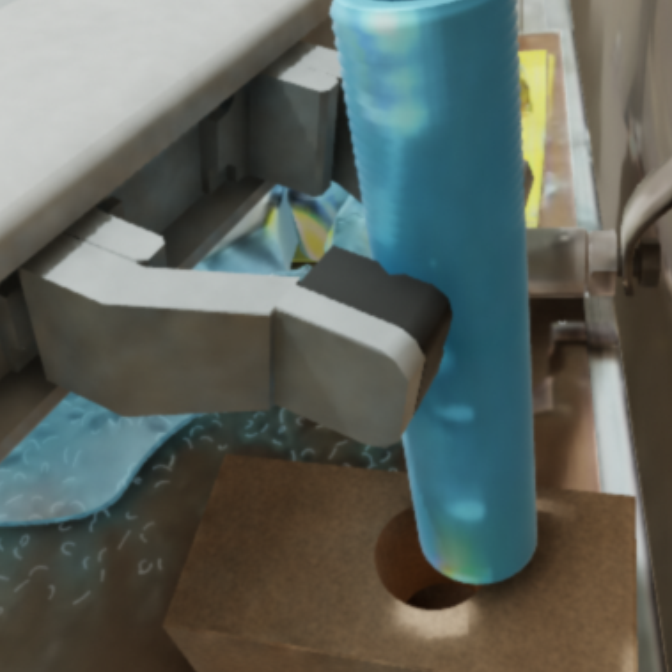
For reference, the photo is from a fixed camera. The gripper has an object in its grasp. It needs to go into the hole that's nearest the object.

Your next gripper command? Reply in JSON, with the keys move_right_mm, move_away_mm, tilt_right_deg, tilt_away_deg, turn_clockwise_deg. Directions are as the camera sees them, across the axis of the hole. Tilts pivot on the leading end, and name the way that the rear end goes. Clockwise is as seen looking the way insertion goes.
{"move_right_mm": -8.5, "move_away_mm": -0.6, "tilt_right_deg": 0, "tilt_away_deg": -8, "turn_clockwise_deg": 0}
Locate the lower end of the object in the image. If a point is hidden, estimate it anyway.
(477, 535)
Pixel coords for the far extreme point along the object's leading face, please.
(469, 491)
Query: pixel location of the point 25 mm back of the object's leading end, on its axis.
(467, 439)
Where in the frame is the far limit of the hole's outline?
(426, 503)
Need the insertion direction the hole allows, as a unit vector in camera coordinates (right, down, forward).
[0.19, 0.69, 0.70]
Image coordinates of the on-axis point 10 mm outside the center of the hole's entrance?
(427, 526)
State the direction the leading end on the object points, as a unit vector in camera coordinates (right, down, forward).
[0.18, 0.78, 0.60]
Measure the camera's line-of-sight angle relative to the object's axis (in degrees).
37
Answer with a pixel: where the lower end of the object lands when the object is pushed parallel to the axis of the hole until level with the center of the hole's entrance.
(478, 546)
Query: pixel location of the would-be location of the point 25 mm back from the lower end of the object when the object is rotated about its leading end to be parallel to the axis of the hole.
(469, 456)
